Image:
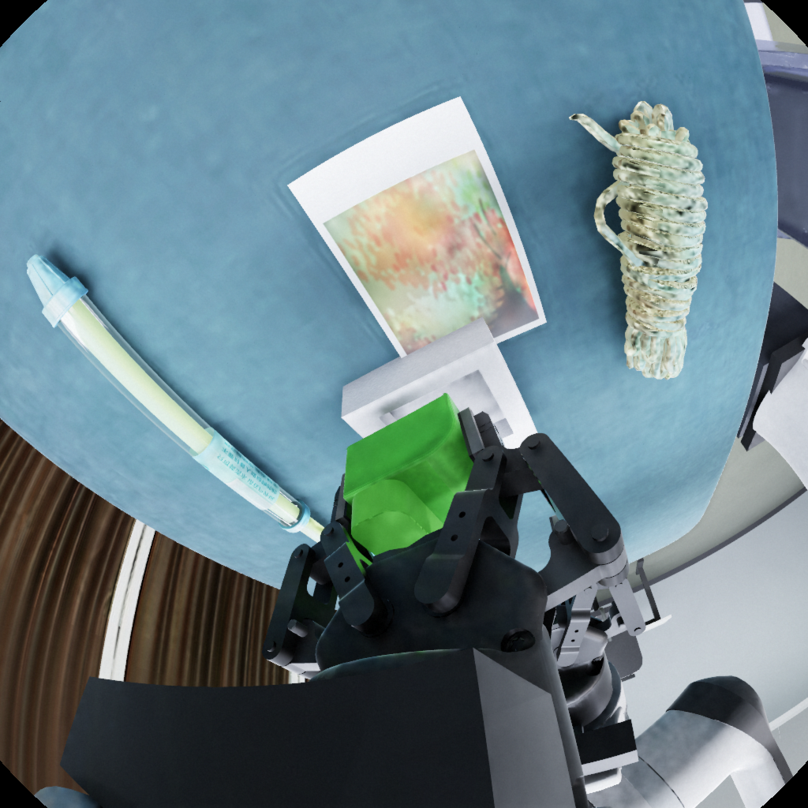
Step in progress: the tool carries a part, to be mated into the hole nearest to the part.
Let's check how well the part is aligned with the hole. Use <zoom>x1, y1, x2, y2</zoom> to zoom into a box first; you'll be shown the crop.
<zoom>260, 280, 640, 660</zoom>
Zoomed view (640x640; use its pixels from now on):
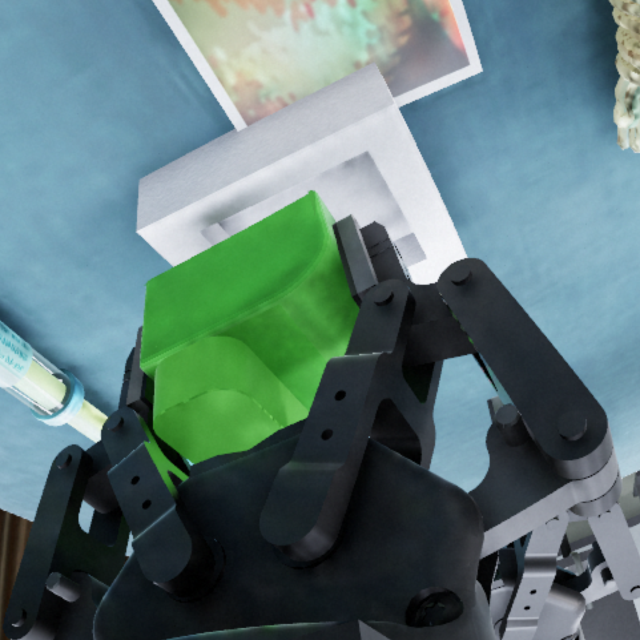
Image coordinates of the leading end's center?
(276, 300)
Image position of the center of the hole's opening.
(321, 246)
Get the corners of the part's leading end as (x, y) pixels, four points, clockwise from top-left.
(143, 282), (313, 187), (396, 314), (246, 387)
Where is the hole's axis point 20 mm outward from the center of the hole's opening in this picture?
(330, 287)
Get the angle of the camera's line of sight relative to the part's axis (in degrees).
41°
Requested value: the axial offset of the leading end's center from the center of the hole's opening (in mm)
27.9 mm
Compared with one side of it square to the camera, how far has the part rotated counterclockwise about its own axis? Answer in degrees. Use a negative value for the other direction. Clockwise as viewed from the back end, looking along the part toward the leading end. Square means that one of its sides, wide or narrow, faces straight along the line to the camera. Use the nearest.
+23
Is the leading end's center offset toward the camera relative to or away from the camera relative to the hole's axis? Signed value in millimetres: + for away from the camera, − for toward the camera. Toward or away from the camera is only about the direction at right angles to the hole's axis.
-9.0
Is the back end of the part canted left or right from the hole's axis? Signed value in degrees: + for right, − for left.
+1
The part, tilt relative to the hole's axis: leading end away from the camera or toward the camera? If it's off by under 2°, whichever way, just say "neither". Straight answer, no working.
away
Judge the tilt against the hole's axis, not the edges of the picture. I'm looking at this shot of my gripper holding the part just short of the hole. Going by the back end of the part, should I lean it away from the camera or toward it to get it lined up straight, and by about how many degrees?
Away from the camera, 11°
